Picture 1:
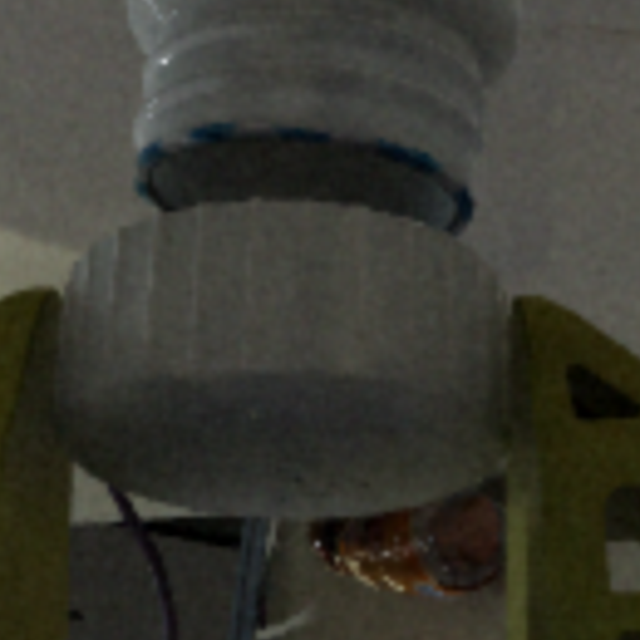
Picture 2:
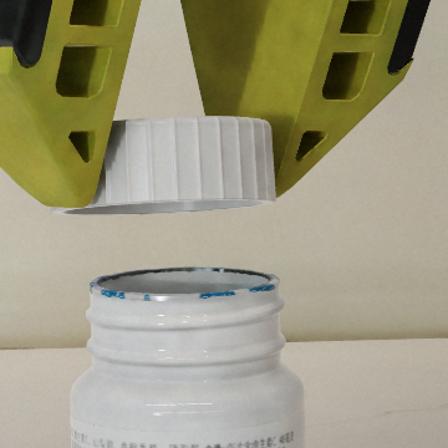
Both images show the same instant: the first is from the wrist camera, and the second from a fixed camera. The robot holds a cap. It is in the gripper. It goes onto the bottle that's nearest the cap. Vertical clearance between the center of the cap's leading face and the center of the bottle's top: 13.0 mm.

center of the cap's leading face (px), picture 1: [285, 308]
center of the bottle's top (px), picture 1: [302, 205]
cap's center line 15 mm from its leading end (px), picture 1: [279, 455]
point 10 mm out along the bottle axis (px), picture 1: [291, 297]
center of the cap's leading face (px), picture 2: [163, 207]
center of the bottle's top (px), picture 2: [184, 279]
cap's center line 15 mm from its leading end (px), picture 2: [159, 127]
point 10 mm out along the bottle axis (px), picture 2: [183, 226]
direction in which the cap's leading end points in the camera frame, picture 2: [0.05, 1.00, -0.06]
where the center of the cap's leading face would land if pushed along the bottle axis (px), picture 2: [164, 276]
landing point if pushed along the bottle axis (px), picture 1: [300, 184]
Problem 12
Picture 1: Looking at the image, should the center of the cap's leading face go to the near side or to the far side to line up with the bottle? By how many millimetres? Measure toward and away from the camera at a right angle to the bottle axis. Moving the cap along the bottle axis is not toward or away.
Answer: far side, 5.9 mm
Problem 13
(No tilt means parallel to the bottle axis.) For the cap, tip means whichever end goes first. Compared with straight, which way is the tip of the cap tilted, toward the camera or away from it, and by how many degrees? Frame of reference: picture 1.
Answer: Away from the camera, 9°
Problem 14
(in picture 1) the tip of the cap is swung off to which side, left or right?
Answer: left
